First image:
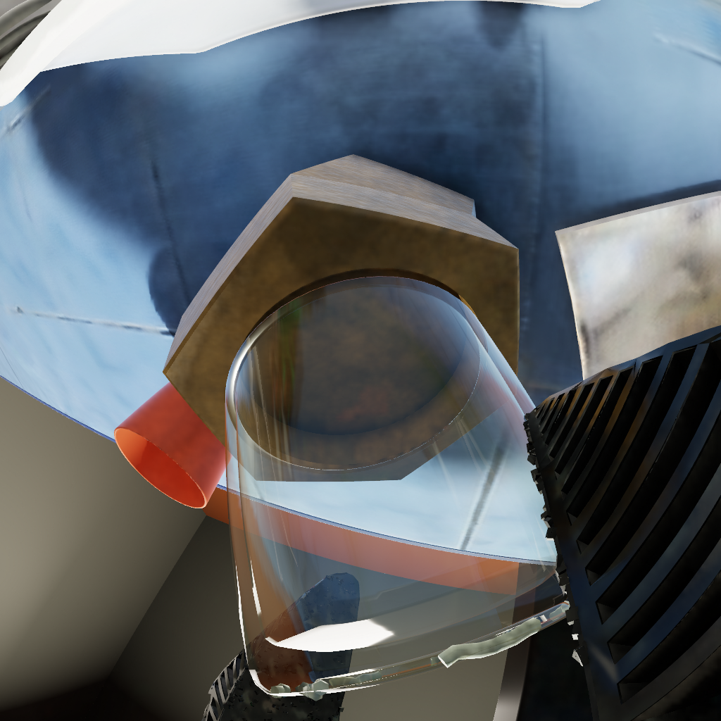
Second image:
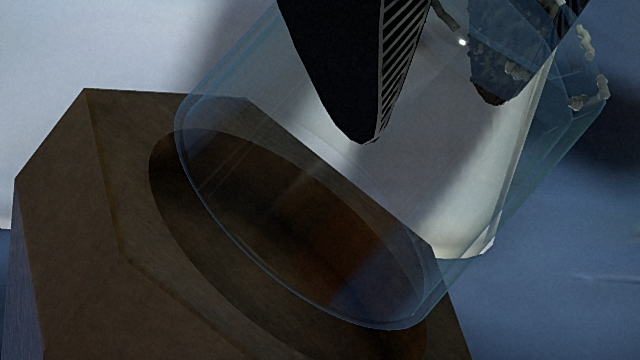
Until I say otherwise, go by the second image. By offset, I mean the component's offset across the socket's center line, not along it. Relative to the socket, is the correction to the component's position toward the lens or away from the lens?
Toward the lens
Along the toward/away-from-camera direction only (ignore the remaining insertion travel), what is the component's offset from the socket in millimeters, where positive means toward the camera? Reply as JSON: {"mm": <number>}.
{"mm": -3.8}
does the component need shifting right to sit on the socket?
yes
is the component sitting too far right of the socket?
no
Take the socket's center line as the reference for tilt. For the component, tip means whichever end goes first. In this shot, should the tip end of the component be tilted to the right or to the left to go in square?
It should be tilted to the right.
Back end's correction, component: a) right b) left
b
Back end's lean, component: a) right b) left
a
